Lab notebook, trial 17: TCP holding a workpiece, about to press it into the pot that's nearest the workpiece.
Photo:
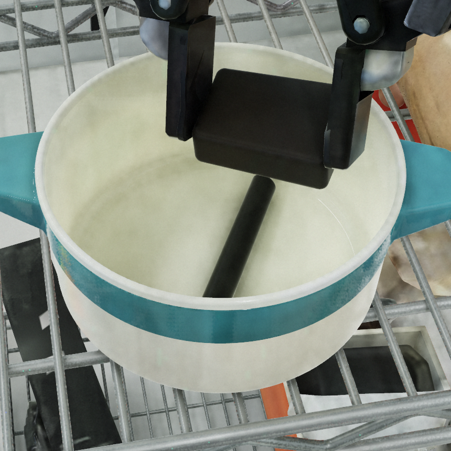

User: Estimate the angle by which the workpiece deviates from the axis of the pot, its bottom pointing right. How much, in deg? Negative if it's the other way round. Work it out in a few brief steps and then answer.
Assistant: Bottom at [272, 141]
10 mm back along its center line: [271, 119]
If it were straight, that would be at [274, 118]
The difference has a component of 2.7 px left
At about 3.07 px/mm, that's 2.7 / 3.07 = 0.9 mm
Its upper end leans asin(0.9 / 10) = 5° that way, so its bottom points right
Answer: 5

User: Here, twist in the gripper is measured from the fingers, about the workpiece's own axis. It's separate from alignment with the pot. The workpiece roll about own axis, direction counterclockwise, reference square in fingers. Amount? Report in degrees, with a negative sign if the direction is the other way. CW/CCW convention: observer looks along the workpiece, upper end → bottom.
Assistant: 1

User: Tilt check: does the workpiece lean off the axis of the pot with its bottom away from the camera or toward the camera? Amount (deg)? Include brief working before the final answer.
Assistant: If it were straight, the workpiece would be seen about 47° from end-on
It's seen about 46° from end-on
Its upper end leans 47 - 46 = 1° toward the camera, so its bottom points away from the camera
Answer: 1° away

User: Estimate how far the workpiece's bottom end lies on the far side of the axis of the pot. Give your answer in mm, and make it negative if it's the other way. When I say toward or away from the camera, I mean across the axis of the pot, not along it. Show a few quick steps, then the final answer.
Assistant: Bottom at [272, 141], pot at [220, 157]
Gap along the axis ≈ 4.5 mm
Pushed straight in, it lands at [271, 150]
Its miss has a component of 8.4 px away from the camera
Scale that way ≈ 2.06 px/mm
Offset = 8.4 / 2.06 = 4.1 mm
Answer: 4.1

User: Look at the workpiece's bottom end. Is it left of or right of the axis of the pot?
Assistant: Right

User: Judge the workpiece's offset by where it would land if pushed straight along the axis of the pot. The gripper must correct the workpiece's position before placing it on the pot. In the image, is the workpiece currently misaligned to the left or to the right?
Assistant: To the right

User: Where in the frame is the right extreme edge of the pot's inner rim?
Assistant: [400, 164]

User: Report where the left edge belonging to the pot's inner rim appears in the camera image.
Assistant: [44, 149]

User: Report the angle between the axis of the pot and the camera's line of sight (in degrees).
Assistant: 46

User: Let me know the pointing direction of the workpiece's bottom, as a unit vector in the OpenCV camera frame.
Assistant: [0.10, 0.63, 0.77]
